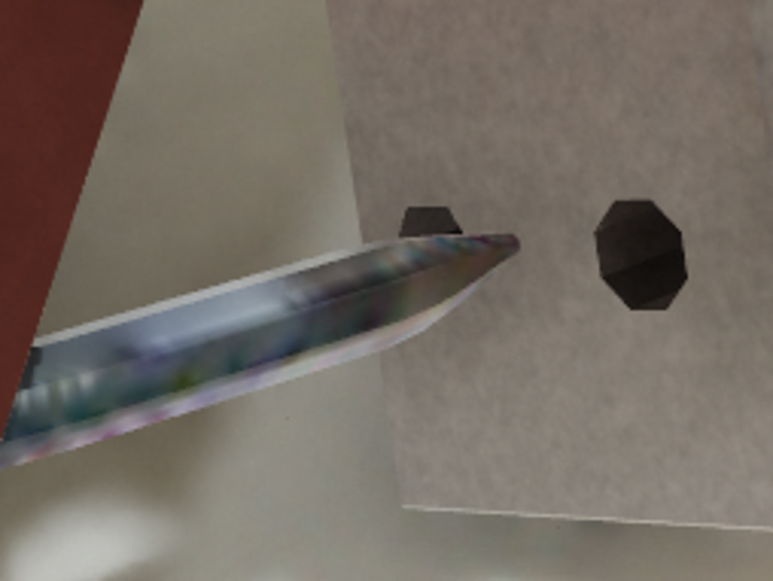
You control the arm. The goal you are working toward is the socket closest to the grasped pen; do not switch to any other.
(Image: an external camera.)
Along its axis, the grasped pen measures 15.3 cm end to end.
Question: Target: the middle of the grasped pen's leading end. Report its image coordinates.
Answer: x=515, y=242

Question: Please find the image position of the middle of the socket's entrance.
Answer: x=640, y=255

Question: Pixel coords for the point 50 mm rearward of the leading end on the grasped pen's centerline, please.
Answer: x=50, y=412

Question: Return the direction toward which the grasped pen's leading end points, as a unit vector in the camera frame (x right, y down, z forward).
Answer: [0.61, -0.22, 0.76]

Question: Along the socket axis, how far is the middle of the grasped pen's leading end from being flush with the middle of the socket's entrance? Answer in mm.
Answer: 14.2 mm

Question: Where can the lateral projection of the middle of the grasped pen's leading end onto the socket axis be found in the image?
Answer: x=527, y=298

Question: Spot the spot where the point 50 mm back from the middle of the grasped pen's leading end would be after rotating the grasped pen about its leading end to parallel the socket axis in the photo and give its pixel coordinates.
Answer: x=47, y=414

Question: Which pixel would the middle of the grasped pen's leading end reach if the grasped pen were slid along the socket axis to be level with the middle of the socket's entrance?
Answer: x=628, y=200
